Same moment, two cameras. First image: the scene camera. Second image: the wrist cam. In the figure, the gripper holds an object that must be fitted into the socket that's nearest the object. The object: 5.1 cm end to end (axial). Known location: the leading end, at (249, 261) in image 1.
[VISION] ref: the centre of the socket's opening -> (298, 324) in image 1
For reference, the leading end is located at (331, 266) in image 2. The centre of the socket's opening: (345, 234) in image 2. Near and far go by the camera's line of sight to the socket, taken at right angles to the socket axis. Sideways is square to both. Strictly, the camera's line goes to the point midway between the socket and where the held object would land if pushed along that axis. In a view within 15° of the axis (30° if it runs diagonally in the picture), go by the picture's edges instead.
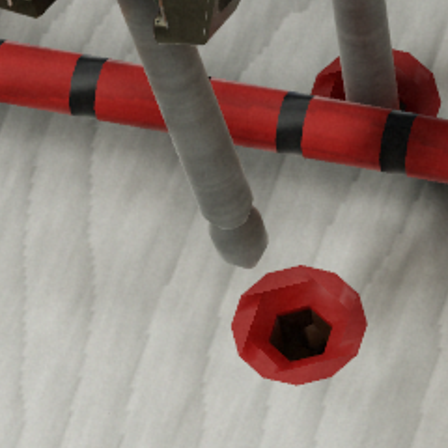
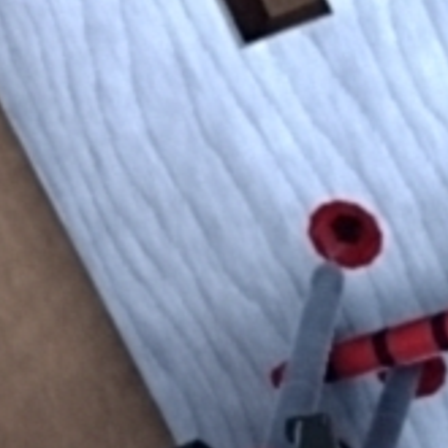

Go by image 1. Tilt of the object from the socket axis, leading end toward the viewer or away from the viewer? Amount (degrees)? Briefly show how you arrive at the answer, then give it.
Leading end at (249, 261)
30 mm back along its center line: (158, 28)
If it were straight, that would be at (210, 51)
The difference has a component of 34.1 px away from the viewer
At about 12.38 px/mm, that's 34.1 / 12.38 = 2.8 mm
Its tail end leans asin(2.8 / 30) = 5° that way, so its leading end points toward the viewer
=> Toward, 5°

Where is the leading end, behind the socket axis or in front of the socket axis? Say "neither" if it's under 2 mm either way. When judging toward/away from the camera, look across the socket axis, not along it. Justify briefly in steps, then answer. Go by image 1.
Image 1: leading end at (249, 261), socket at (298, 324)
Image 2: leading end at (331, 266), socket at (345, 234)
Let g be the gap along the axis, d the offset away from image 1's camera, and s the offset to the right in image 1
s ≈ -2.8 mm
In image 1 it looks 5.2 mm out along the axis: 0.48 g + 0.88 d + 0.01 s = 5.2
In image 2 it looks 0.2 mm across the axis (right is positive): 0.97 d - 0.26 s = 0.2
Solving: g = 11.9 mm, d = -0.5 mm
=> neither

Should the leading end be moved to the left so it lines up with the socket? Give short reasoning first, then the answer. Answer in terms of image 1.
Leading end at (249, 261), socket at (298, 324)
Gap along the axis ≈ 11.9 mm
Pushed straight in, it lands at (263, 337)
Its miss has a component of 37.1 px to the left
Scale that way ≈ 13.28 px/mm
Offset = 37.1 / 13.28 = 2.8 mm
=> No

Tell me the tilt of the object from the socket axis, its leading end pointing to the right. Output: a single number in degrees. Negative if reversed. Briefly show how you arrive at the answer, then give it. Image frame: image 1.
Leading end at (249, 261)
30 mm back along its center line: (158, 28)
If it were straight, that would be at (210, 51)
The difference has a component of 46.5 px to the left
At about 14.51 px/mm, that's 46.5 / 14.51 = 3.2 mm
Its tail end leans asin(3.2 / 30) = 6° that way, so its leading end points to the right
=> 6

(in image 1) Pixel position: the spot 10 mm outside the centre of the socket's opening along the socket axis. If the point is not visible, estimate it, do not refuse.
(287, 261)

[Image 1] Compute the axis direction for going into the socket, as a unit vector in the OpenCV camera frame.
[0.02, 0.44, 0.90]

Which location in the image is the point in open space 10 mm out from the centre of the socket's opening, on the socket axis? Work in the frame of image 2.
(324, 274)

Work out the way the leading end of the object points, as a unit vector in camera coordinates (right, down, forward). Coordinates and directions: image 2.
[0.21, -0.26, 0.94]

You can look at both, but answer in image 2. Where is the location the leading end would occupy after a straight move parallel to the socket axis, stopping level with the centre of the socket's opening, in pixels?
(355, 219)

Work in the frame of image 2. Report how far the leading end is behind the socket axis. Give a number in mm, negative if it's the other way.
-2.8

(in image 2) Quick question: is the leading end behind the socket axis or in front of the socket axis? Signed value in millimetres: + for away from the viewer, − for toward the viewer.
-2.8
